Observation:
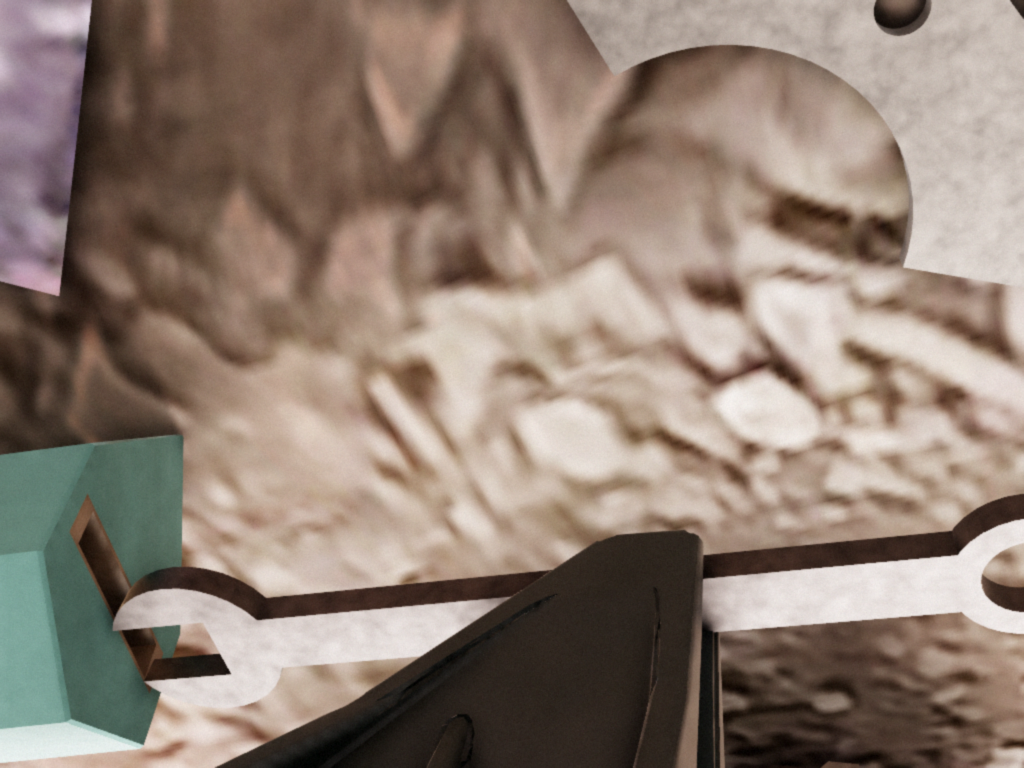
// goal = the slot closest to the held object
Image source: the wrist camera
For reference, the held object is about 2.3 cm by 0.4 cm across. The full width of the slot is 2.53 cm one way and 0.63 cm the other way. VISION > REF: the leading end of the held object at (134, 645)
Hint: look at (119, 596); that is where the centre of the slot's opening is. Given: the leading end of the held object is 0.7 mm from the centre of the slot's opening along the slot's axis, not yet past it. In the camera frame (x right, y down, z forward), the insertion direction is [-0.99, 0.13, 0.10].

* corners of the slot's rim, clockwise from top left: (93, 511), (156, 644), (144, 677), (78, 543)
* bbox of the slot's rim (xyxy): [78, 511, 156, 677]
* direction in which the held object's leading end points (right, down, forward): [-0.96, 0.13, 0.24]
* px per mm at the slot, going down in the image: 7.5
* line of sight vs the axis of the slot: 65°
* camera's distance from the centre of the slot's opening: 17.4 cm
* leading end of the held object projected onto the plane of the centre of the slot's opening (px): (129, 646)
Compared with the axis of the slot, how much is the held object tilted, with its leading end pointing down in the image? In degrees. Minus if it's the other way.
-1
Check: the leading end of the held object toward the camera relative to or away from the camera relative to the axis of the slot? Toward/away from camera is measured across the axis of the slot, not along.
away
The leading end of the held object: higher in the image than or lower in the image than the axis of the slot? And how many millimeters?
7 mm lower
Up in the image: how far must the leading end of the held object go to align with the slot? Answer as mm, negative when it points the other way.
7
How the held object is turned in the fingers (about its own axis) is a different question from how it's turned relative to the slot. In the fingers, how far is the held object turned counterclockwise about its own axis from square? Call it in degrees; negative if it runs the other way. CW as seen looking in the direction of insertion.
-1
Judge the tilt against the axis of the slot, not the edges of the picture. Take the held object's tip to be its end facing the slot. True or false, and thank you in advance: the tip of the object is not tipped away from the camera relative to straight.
False
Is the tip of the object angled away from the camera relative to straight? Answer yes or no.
yes
